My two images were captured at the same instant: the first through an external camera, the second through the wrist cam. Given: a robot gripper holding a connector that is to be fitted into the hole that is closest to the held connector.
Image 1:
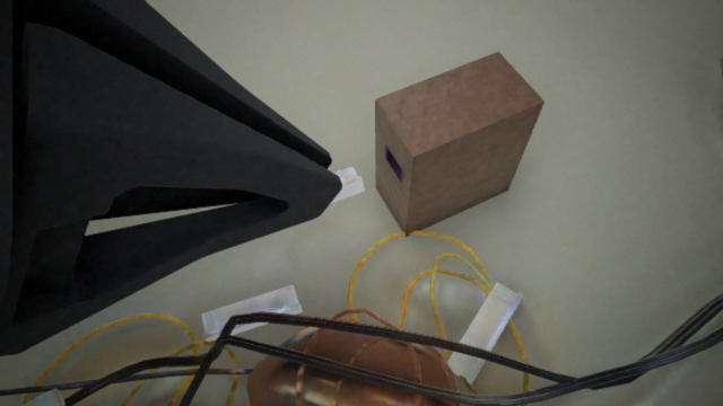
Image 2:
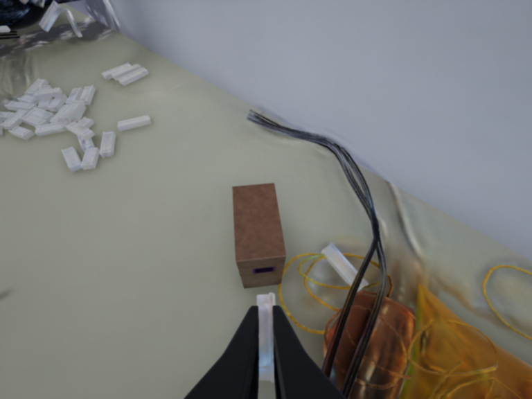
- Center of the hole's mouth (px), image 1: (393, 164)
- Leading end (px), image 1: (359, 177)
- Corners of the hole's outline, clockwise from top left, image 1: (386, 146), (401, 169), (400, 181), (386, 159)
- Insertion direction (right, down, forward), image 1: [0.90, -0.39, 0.21]
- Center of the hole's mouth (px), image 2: (264, 270)
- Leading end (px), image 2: (265, 293)
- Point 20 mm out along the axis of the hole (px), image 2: (269, 316)
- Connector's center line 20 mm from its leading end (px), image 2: (266, 345)
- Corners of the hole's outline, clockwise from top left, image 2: (254, 269), (273, 267), (273, 271), (255, 273)
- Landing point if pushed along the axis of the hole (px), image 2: (263, 270)
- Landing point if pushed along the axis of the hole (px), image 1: (393, 163)
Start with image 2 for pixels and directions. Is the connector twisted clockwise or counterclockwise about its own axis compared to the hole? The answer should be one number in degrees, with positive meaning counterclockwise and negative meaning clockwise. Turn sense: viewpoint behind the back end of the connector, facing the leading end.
18
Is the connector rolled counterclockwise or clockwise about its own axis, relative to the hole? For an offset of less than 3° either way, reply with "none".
Counterclockwise
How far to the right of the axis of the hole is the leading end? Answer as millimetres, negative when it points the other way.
-0.4
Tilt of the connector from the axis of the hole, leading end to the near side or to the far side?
Near side
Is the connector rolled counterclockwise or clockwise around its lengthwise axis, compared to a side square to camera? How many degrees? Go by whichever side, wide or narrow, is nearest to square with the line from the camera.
Can't tell exactly from this view: probably between 15° counterclockwise and 43° counterclockwise. I'd look again from closer, or from another side.
